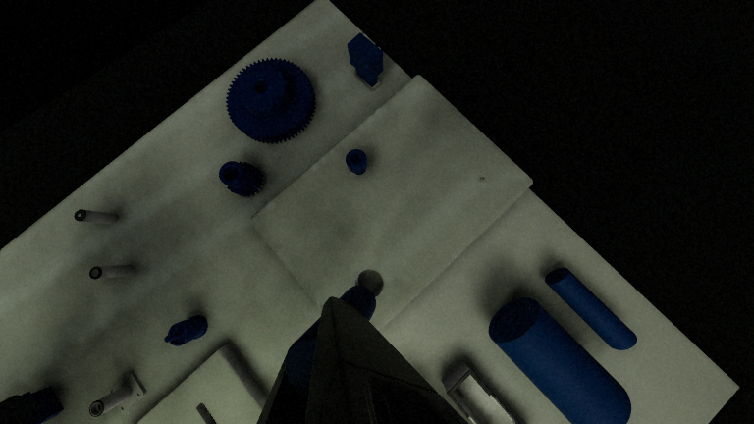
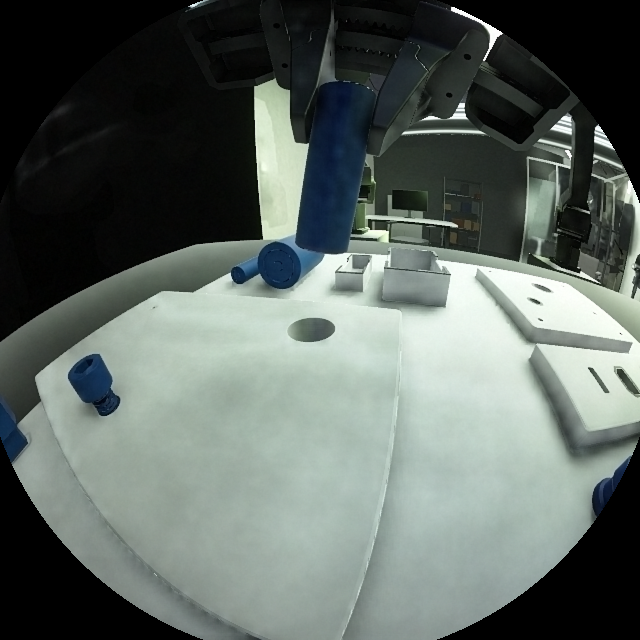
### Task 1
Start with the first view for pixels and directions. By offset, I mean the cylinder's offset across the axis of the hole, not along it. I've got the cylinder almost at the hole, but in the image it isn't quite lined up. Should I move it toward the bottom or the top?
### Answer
top
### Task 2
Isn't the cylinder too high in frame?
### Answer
No
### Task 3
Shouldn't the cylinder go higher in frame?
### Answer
Yes
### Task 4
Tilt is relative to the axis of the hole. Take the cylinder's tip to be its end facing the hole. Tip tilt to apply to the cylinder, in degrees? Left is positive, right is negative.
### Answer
+9°
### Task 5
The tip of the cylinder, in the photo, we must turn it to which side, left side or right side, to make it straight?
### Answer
left
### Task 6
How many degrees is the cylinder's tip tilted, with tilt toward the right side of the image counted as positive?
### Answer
9°
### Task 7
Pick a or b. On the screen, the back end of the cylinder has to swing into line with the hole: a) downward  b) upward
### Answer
b
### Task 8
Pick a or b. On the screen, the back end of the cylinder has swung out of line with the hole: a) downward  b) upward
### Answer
a
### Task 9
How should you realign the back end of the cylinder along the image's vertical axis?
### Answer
Tilt it up
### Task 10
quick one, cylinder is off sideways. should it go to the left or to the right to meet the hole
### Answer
to the right
